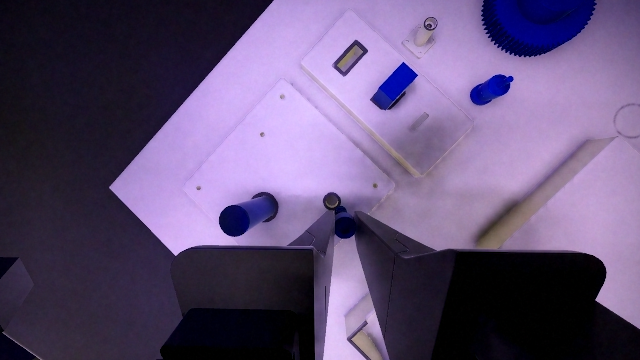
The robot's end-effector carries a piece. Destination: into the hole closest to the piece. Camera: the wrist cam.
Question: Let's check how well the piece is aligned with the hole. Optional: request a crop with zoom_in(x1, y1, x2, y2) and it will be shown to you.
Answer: zoom_in(280, 170, 380, 270)
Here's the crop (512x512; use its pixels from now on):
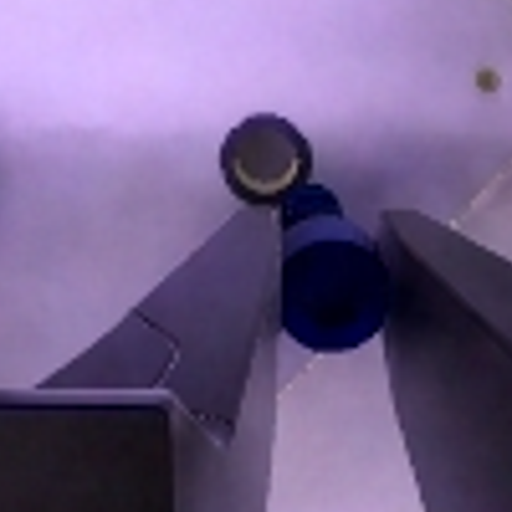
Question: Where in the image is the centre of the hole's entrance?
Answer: (265, 161)
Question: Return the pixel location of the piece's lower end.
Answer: (309, 211)
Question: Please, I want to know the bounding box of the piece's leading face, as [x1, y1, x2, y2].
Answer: [279, 182, 340, 240]
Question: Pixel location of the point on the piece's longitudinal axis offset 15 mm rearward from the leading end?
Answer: (320, 251)
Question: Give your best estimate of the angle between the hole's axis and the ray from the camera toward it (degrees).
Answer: 8
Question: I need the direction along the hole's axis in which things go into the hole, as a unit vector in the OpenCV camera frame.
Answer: [0.06, -0.02, 1.00]
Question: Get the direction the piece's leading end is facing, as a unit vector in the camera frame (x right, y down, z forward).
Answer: [0.02, -0.15, 0.99]
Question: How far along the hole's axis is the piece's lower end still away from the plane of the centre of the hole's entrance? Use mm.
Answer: Hard to tell from nearly end-on: about 0 to 5 mm. A side view would help.
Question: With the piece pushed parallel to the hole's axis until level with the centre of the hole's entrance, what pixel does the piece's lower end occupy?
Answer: (309, 209)
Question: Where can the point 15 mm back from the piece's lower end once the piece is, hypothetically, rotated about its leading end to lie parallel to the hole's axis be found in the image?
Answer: (315, 234)
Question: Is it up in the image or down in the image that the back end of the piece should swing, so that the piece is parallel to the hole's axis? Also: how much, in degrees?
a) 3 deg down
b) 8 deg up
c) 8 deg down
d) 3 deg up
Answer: b
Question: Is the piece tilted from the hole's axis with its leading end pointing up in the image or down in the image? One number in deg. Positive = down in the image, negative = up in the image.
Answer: -8
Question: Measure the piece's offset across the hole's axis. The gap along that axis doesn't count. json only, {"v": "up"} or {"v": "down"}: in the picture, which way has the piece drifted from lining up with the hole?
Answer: {"v": "down"}
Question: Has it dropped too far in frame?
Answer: Yes
